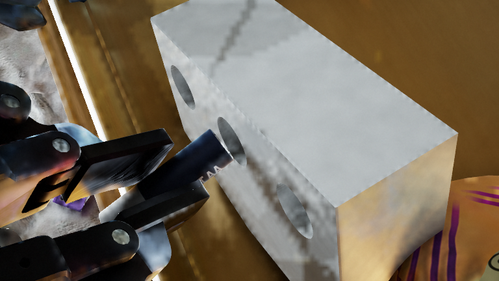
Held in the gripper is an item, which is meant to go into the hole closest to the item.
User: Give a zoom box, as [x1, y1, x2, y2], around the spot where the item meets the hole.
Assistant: [130, 70, 280, 220]
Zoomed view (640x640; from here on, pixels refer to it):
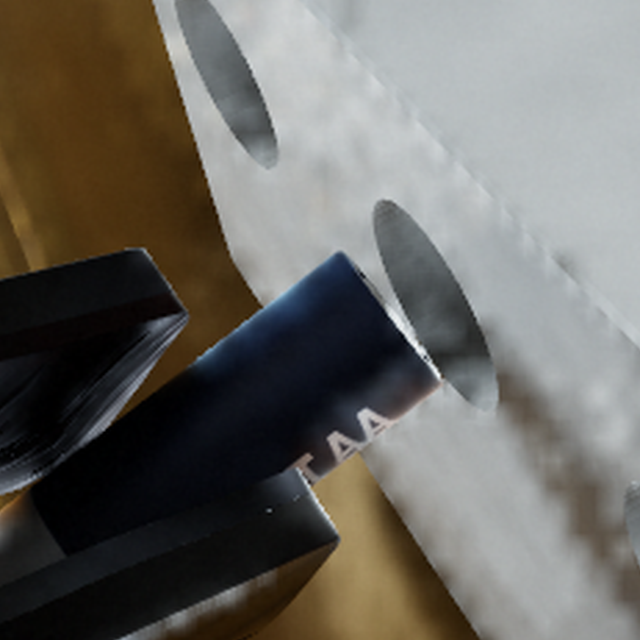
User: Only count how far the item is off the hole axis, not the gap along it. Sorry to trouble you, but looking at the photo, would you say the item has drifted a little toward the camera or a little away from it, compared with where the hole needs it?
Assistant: toward
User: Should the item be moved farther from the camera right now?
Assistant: Yes
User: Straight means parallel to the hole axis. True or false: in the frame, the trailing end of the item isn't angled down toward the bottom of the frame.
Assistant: False
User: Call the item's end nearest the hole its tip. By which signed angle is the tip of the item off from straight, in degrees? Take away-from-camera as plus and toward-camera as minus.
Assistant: -16°
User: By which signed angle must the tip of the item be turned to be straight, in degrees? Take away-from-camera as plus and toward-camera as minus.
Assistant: +16°
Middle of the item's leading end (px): (395, 314)
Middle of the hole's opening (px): (434, 306)
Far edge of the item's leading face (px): (395, 309)
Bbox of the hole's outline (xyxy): [372, 198, 497, 411]
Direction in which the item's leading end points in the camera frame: [0.79, -0.61, 0.00]
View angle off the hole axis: 75°
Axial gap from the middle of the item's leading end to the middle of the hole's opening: 3.8 mm
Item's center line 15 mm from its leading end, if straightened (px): (236, 399)
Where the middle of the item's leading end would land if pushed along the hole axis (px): (434, 293)
